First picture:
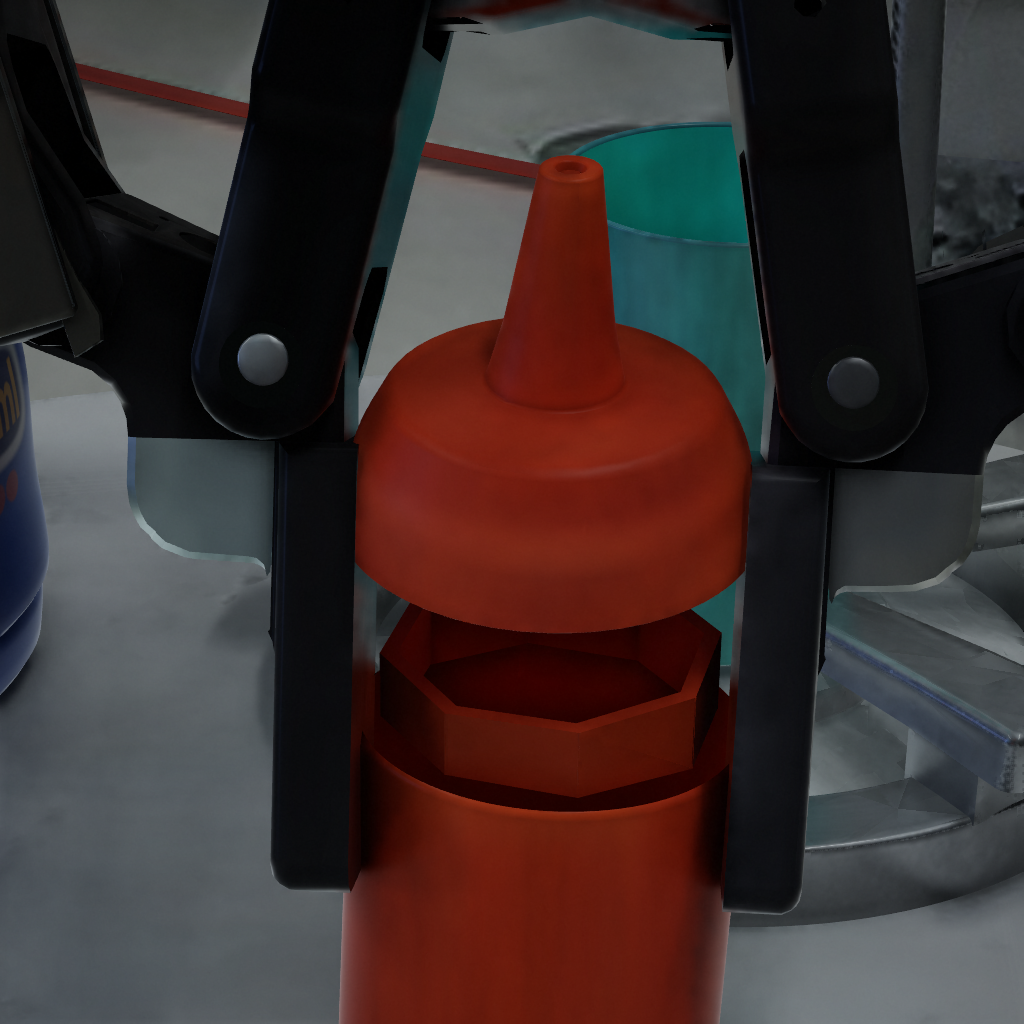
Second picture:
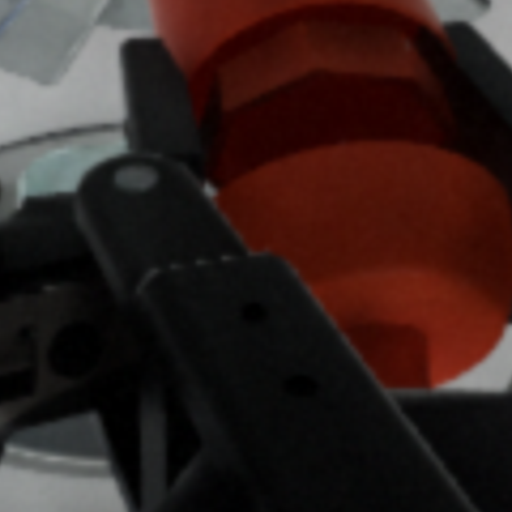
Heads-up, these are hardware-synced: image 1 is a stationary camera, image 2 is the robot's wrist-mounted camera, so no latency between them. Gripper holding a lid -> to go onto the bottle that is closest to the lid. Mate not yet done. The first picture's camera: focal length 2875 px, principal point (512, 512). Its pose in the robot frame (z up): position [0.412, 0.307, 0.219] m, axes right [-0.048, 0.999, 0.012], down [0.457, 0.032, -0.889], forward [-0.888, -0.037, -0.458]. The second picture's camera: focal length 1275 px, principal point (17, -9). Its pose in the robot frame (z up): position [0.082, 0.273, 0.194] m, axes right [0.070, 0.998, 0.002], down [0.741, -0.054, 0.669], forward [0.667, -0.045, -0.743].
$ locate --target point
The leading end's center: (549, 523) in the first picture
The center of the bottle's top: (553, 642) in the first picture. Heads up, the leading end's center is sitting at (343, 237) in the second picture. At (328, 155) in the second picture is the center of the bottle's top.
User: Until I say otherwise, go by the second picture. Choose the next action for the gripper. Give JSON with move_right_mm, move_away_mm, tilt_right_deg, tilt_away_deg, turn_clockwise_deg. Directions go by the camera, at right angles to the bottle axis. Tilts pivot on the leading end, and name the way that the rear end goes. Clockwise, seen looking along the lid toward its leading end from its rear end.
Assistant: {"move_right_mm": 0.6, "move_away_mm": 0.0, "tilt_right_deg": 1, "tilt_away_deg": -4, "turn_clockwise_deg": 0}
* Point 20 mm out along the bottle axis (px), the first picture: (557, 432)
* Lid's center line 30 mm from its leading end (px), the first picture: (554, 197)
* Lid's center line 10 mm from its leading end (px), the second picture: (360, 319)
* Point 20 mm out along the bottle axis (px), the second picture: (364, 302)
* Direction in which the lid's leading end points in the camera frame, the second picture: [-0.01, -0.72, 0.69]
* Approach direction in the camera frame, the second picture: [0.00, -0.67, 0.74]
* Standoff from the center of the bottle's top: 12 mm
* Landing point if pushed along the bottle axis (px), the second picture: (324, 156)
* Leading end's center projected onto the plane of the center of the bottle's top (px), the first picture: (546, 643)
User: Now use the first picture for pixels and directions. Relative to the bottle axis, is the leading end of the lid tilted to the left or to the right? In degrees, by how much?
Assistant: Right, 0.2°
